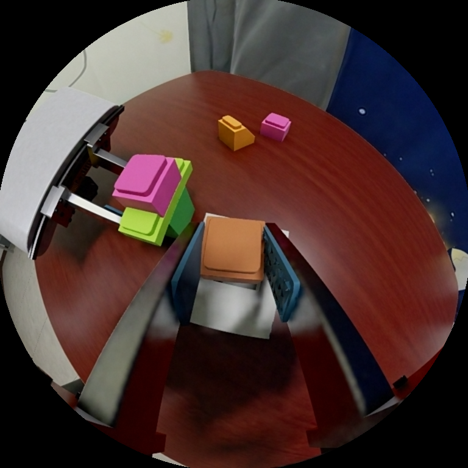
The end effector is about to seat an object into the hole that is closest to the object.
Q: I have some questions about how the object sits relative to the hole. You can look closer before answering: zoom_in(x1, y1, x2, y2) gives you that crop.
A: zoom_in(140, 180, 300, 340)
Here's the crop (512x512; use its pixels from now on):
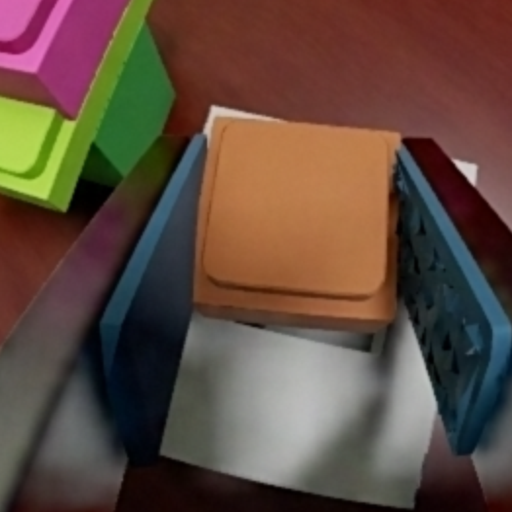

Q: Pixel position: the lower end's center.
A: [296, 244]

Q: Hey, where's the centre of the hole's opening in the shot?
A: [311, 248]

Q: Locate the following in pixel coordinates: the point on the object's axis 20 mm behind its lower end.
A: [298, 210]

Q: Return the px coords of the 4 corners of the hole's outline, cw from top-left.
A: [247, 147], [413, 185], [381, 355], [201, 313]

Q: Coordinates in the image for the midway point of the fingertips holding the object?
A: [295, 187]

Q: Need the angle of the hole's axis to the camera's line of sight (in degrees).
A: 11 degrees

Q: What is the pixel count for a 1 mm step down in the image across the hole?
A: 5.0

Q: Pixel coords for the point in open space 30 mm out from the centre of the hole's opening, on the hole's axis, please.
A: [320, 206]

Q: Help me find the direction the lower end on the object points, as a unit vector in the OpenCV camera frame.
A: [-0.03, 0.39, 0.92]

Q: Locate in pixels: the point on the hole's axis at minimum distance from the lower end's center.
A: [311, 246]

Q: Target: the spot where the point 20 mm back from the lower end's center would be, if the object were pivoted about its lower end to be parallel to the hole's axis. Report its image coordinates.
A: [298, 218]

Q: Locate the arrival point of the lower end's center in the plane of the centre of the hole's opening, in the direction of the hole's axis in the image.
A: [296, 246]

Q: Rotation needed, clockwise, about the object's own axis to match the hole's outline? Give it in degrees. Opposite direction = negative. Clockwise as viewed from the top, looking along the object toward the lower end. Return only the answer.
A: 8

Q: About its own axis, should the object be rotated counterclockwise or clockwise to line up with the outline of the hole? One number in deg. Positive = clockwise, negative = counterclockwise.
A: 8

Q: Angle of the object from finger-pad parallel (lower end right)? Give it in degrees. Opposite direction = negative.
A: 0

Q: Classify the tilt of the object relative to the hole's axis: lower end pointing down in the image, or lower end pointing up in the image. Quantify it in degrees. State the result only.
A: Down, 4 degrees

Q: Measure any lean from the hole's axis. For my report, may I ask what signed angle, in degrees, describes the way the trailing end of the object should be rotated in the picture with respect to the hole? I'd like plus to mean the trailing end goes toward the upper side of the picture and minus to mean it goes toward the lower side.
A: -4°

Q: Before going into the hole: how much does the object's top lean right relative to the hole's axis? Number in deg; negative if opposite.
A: 0

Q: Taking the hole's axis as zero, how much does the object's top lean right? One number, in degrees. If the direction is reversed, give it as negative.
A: 0

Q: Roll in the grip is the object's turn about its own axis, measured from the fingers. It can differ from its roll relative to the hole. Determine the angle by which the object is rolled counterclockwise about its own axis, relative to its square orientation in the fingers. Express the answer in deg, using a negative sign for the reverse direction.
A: -5

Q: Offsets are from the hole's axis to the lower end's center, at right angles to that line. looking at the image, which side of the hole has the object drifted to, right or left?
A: left

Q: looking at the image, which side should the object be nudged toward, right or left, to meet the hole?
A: right

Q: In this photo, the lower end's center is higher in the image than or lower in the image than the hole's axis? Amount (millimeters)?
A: Higher, 0.3 mm

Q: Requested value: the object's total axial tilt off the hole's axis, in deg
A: 4 degrees
